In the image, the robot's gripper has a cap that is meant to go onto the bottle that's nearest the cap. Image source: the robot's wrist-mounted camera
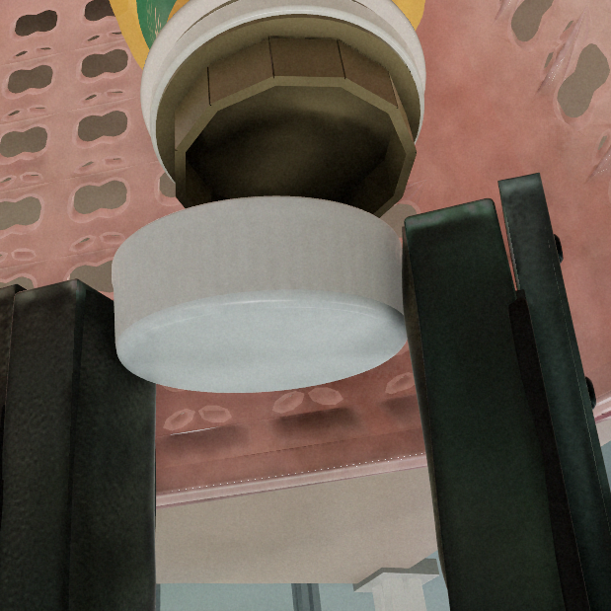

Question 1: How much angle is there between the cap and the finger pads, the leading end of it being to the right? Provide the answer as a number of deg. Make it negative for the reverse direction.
0
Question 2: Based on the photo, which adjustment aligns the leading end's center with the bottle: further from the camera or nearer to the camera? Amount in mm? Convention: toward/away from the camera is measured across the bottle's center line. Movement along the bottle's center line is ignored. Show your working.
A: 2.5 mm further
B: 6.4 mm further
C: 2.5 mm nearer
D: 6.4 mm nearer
Leading end at (257, 266), bottle at (294, 175)
Gap along the axis ≈ 10.1 mm
Pushed straight on, it lands at (252, 212)
Its miss has a component of 31.8 px further from the camera
Scale that way ≈ 5.0 px/mm
Offset = 31.8 / 5.0 = 6.4 mm
Answer: D
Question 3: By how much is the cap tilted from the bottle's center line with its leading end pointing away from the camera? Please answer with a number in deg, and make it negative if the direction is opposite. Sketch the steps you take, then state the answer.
If it were straight, the cap would be seen about 51° from end-on
It's seen about 66° from end-on
Its tail end leans 66 - 51 = 15° further from the camera, so its leading end points nearer to the camera
Answer: -15
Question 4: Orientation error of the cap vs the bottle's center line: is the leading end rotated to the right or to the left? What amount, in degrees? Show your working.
Leading end at (257, 266)
10 mm back along its center line: (262, 335)
If it were straight, that would be at (263, 327)
The difference has a component of 2.0 px to the left
At about 7.7 px/mm, that's 2.0 / 7.7 = 0.3 mm
Its tail end leans asin(0.3 / 10) = 2° that way, so its leading end points to the right
Answer: 2° right
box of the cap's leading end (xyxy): [111, 194, 400, 317]
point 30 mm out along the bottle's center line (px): (320, 361)
